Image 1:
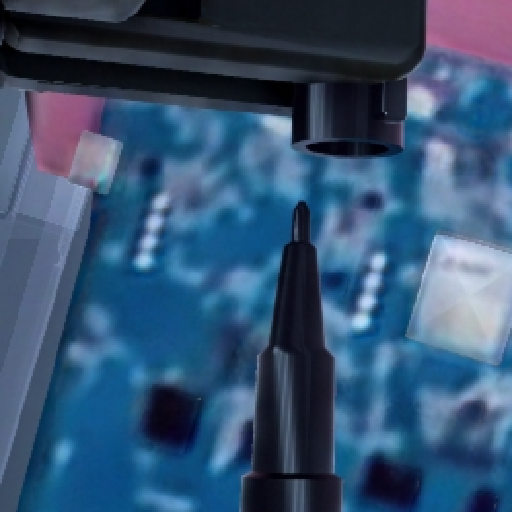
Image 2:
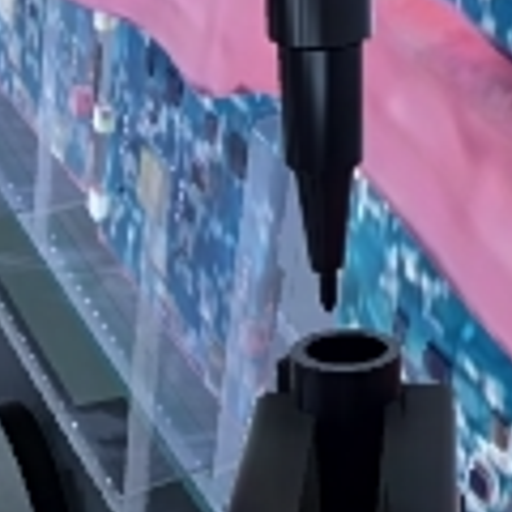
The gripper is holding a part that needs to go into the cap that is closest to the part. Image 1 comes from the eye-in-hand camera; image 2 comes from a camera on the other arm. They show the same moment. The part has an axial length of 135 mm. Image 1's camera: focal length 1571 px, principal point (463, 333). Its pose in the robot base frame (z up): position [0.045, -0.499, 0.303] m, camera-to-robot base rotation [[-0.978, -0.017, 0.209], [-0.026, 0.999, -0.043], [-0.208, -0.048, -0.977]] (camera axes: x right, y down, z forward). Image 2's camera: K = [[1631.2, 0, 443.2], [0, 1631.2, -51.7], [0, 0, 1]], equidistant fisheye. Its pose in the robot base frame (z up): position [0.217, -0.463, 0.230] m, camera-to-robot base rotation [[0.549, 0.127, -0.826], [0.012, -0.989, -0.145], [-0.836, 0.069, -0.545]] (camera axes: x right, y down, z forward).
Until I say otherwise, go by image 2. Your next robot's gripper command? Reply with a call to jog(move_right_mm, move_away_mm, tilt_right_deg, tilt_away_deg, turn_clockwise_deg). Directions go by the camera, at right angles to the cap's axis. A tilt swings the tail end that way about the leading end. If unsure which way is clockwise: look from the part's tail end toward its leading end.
jog(1.5, 4.5, 0, 0, 0)
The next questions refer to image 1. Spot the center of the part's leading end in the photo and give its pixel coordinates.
(301, 201)
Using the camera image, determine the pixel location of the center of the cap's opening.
(346, 147)
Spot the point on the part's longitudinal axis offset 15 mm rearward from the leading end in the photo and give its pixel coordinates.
(296, 357)
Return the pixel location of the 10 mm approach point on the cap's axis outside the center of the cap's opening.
(342, 248)
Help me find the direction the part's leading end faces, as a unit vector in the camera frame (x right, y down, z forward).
[0.03, -1.00, 0.07]
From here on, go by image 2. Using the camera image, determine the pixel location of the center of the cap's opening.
(346, 350)
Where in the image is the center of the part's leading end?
(329, 312)
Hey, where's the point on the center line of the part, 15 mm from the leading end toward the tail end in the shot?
(324, 159)
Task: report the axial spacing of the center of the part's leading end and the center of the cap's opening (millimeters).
5.9
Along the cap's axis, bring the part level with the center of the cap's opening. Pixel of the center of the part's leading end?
(331, 369)
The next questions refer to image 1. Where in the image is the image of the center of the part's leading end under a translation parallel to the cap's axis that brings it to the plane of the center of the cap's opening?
(304, 140)
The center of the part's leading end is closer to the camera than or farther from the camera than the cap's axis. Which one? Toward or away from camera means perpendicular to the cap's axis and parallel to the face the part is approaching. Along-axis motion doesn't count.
Closer
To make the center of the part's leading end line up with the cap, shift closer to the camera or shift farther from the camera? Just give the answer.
Farther
